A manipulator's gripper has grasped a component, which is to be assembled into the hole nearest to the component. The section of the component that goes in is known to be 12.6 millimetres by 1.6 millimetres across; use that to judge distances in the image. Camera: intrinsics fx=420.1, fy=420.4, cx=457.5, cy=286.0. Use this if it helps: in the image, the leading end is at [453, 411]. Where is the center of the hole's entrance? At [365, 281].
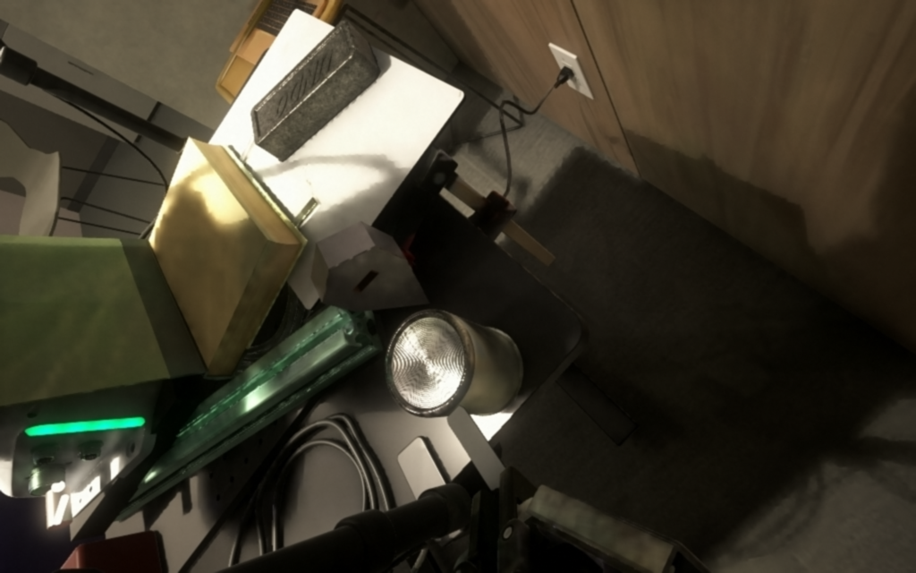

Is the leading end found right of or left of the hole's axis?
right
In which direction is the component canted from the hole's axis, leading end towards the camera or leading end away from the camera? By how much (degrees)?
1 deg away
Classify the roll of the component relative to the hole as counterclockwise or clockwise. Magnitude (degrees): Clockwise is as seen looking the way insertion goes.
3 deg clockwise
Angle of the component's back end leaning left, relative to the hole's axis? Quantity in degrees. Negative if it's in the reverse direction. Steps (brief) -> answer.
Leading end at [453, 411]
30 mm back along its center line: [487, 460]
If it were straight, that would be at [483, 464]
The difference has a component of 5.8 px right
At about 2.09 px/mm, that's 5.8 / 2.09 = 2.8 mm
Its back end leans asin(2.8 / 30) = 5° that way, so its leading end points left
So: -5
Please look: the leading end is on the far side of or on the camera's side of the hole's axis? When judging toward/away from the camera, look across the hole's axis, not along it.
camera's side
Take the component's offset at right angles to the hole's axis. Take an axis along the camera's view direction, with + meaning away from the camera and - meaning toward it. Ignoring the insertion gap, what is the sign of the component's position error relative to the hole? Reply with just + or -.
-
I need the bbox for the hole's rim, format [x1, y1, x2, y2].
[353, 271, 378, 292]
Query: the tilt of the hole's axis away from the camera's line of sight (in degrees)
52
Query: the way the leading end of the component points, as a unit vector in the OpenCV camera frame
[-0.56, -0.64, 0.52]
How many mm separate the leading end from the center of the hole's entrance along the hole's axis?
106.7 mm
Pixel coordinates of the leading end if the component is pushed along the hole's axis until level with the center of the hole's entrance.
[374, 271]
